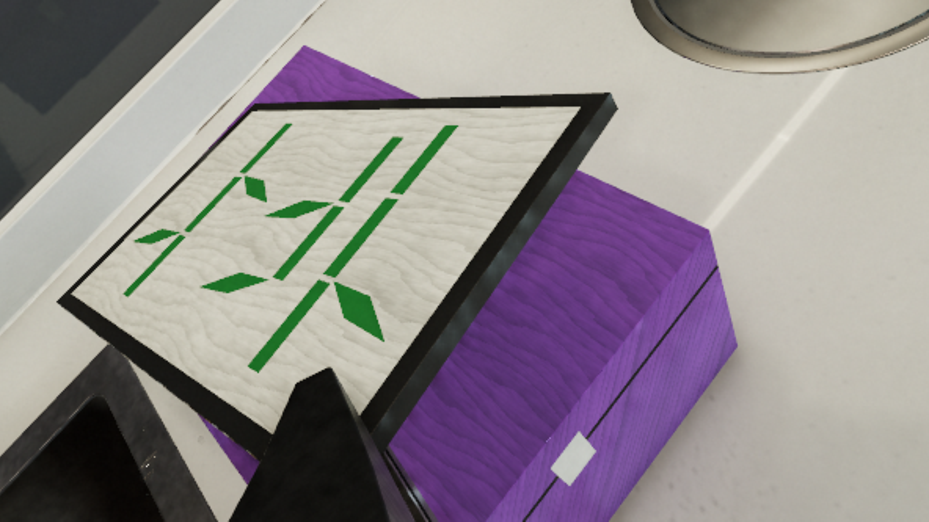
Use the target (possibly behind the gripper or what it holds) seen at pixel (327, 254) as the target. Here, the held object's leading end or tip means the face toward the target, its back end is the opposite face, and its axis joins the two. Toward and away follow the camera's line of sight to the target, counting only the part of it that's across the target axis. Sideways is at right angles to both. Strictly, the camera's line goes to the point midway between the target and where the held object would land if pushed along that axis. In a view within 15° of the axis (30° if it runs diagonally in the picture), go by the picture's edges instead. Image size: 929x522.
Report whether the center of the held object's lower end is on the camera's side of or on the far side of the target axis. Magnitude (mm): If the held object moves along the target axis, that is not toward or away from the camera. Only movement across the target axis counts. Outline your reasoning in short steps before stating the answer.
Leading end at [284, 231], target at [327, 254]
Gap along the axis ≈ 41.4 mm
Pushed straight on, it lands at [343, 285]
Its miss has a component of 32.3 px towards the camera
Scale that way ≈ 1.91 px/mm
Offset = 32.3 / 1.91 = 16.9 mm
=> Camera's side, 16.9 mm
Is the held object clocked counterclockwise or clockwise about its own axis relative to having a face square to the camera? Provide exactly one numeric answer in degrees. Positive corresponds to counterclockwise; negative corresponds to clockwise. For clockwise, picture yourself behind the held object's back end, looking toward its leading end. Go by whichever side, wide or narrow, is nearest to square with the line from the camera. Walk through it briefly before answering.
Across its leading end, its midline runs from [153, 379] to [389, 111]
Square to the camera, that would run from [138, 354] to [420, 116]
So it's rolled about 18° counterclockwise
=> +18
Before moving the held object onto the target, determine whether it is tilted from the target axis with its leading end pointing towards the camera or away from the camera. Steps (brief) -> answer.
Leading end at [284, 231]
10 mm back along its center line: [266, 211]
If it were straight, that would be at [267, 216]
The difference has a component of 5.1 px away from the camera
At about 1.97 px/mm, that's 5.1 / 1.97 = 2.6 mm
Its back end leans asin(2.6 / 10) = 15° that way, so its leading end points towards the camera
=> Towards
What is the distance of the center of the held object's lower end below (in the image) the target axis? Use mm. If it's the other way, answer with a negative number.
+4.6
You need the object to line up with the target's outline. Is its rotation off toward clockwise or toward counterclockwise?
It's off toward counterclockwise.
